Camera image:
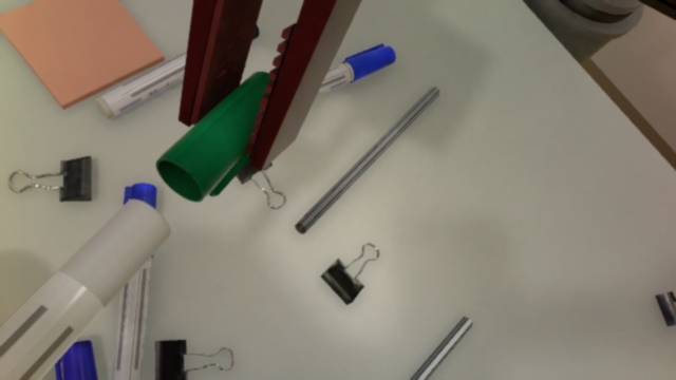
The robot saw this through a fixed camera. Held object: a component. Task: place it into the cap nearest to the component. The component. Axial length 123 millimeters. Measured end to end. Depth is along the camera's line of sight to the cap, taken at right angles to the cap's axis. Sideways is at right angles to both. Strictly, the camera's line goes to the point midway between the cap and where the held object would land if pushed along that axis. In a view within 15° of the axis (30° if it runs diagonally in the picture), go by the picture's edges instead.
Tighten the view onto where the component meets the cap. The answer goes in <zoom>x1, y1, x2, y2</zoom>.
<zoom>0, 120, 240, 360</zoom>
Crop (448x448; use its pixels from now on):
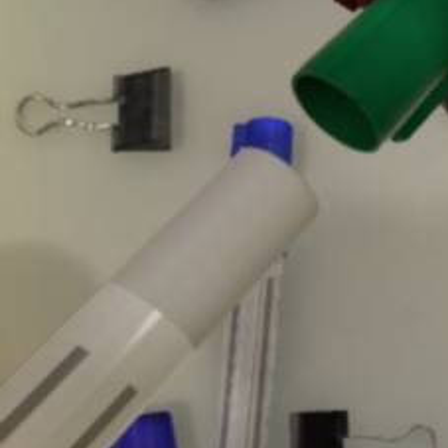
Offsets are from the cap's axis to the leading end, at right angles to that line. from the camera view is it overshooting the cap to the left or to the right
to the right
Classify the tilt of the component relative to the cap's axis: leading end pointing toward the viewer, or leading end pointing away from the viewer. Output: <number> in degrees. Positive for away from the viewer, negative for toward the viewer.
1
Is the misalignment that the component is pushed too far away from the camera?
No
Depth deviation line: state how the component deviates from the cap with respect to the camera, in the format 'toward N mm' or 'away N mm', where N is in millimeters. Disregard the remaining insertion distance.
toward 2 mm
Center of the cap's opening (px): (335, 113)
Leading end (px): (282, 180)
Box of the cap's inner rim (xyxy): [295, 75, 376, 148]
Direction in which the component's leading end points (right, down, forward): [0.47, -0.67, 0.57]
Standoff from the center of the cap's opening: 13 mm
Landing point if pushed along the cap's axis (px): (345, 114)
